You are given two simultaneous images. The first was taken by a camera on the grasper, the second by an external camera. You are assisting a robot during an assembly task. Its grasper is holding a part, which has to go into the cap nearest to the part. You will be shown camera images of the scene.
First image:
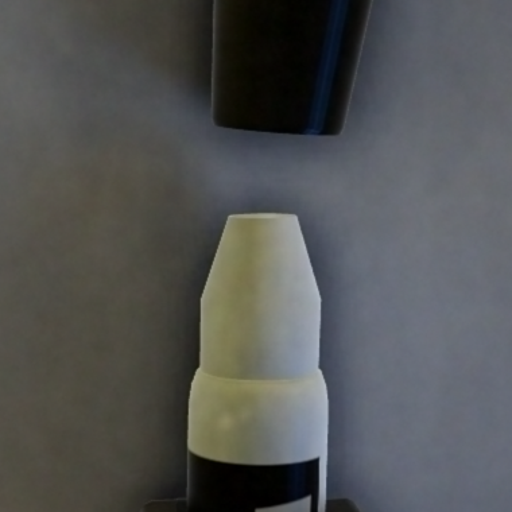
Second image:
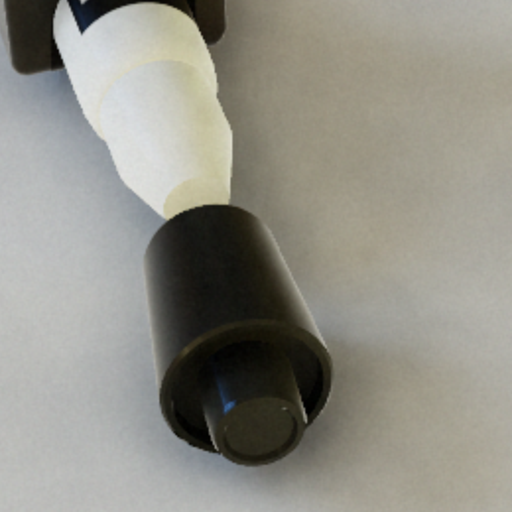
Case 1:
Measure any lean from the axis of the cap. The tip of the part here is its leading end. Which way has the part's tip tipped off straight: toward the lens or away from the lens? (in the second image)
Away from the lens, by 5°.
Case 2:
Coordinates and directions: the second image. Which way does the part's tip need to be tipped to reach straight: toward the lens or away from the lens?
Toward the lens, by 5°.
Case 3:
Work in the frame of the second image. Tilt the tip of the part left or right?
Left
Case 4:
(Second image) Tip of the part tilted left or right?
Right
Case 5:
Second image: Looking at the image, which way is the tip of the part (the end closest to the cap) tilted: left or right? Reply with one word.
right
